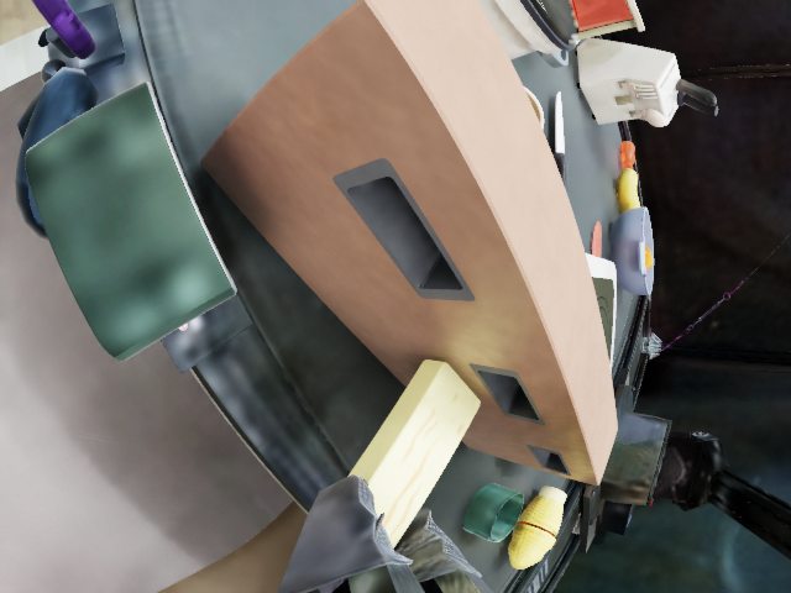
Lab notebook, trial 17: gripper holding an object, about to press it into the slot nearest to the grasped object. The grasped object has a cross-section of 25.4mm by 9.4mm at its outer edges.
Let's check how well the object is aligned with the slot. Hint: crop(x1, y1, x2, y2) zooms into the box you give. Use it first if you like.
crop(310, 320, 580, 590)
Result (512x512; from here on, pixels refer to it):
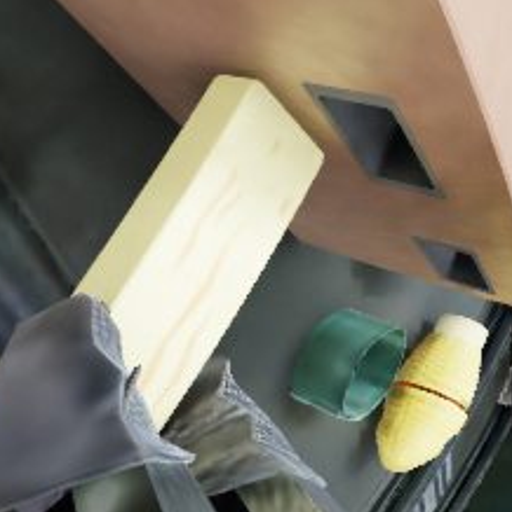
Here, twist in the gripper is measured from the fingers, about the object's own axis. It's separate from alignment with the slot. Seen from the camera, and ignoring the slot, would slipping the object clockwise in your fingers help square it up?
Yes
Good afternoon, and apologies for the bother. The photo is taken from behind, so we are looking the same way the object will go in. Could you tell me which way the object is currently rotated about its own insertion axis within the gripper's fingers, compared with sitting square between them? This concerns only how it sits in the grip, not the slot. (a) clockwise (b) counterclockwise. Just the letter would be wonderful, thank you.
b
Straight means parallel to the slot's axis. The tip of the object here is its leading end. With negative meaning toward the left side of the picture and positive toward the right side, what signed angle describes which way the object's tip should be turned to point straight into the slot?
-1.8°
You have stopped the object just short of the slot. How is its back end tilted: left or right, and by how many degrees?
Left, 1.8°
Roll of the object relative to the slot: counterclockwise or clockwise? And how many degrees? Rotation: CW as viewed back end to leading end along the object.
counterclockwise, 6.3°
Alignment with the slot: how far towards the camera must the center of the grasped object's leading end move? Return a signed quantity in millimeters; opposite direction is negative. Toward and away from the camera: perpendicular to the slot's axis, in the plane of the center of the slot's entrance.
3.9
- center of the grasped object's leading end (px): [275, 114]
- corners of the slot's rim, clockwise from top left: [316, 94], [390, 108], [436, 190], [372, 175]
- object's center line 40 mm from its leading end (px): [152, 313]
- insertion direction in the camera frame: [0.50, -0.75, 0.44]
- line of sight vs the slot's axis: 69.4°
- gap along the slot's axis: 1.5 mm
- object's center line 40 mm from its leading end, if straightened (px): [159, 317]
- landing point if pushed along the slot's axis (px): [279, 107]
